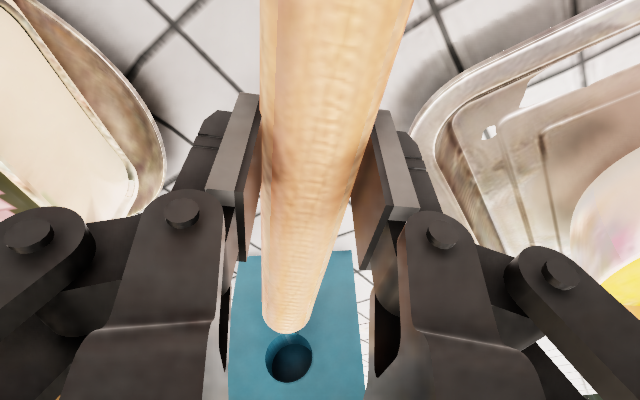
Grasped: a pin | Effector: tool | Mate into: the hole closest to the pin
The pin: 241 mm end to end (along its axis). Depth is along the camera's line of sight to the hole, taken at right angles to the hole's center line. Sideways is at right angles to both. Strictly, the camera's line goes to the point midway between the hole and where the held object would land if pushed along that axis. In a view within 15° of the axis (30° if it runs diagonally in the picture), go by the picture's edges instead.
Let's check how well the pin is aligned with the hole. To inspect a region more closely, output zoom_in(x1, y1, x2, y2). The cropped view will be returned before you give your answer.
zoom_in(180, 180, 400, 400)
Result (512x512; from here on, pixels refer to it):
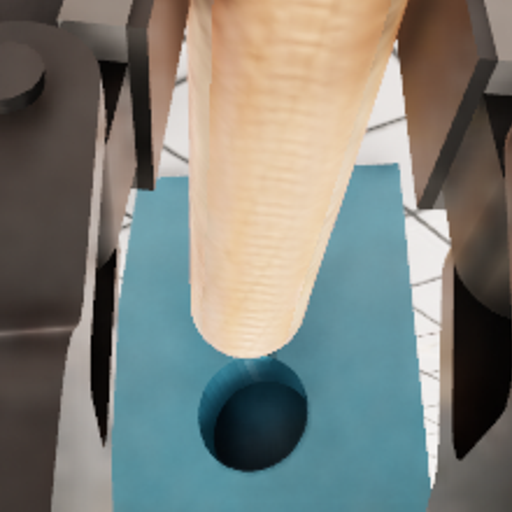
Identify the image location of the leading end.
(248, 304)
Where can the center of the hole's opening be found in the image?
(252, 410)
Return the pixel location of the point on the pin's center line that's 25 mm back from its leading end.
(256, 259)
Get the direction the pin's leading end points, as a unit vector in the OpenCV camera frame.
[-0.14, 0.63, 0.77]
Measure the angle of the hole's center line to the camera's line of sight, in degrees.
18°
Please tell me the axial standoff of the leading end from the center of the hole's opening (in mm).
26 mm
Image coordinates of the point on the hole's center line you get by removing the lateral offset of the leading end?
(234, 375)
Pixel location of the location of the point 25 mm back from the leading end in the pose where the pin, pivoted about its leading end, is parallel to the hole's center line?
(229, 255)
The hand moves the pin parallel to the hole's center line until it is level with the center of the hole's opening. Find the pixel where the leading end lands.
(263, 345)
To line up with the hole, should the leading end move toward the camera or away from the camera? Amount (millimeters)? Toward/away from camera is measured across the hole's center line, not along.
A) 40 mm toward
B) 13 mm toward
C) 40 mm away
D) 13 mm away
B
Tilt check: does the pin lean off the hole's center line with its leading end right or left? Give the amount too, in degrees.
left, 10°
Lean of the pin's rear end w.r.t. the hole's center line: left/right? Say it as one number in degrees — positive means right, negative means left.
10
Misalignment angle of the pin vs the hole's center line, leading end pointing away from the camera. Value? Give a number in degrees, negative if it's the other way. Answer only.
7
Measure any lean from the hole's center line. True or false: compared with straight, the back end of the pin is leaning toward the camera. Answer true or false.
true
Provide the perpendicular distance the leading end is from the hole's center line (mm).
16 mm
